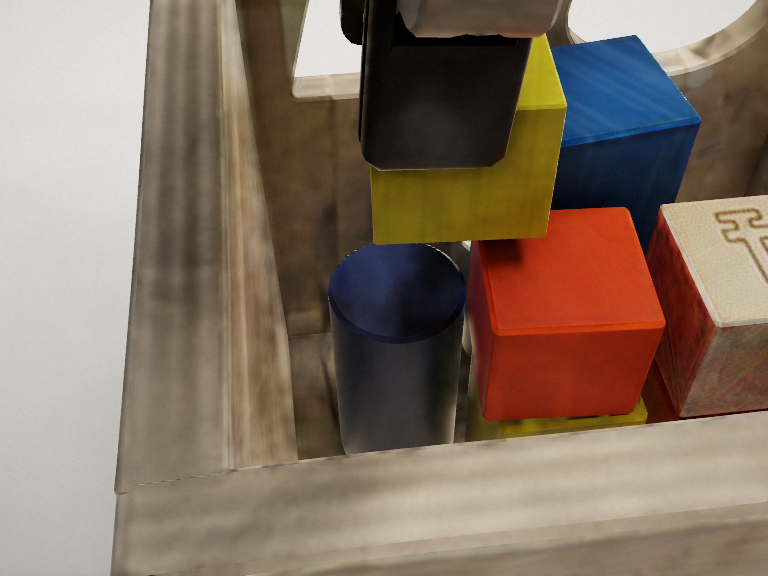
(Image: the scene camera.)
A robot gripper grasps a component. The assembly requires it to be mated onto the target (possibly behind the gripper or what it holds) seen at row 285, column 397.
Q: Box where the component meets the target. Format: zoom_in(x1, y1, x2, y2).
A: zoom_in(280, 0, 750, 470)
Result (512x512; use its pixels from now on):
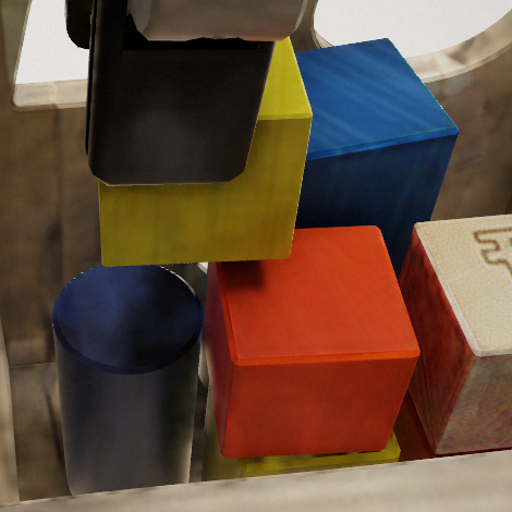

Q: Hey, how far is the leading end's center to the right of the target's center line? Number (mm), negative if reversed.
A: 10.0

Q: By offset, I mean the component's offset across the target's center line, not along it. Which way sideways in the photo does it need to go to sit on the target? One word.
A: left

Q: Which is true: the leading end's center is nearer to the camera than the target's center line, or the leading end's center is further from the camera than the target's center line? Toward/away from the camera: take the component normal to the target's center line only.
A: Nearer

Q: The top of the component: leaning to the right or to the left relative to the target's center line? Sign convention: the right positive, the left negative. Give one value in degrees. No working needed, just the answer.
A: -1

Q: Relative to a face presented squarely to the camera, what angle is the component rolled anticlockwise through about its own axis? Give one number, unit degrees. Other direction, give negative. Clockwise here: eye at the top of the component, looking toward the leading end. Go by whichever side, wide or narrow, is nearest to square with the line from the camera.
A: 7

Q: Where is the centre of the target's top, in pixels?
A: (127, 311)

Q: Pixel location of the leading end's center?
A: (187, 202)

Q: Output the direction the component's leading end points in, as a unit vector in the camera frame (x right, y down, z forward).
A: [0.03, 0.68, 0.74]

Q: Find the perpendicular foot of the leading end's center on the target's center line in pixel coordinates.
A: (127, 188)

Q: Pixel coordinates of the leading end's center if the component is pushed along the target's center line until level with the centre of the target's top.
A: (179, 325)

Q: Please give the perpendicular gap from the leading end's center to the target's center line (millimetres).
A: 10.5
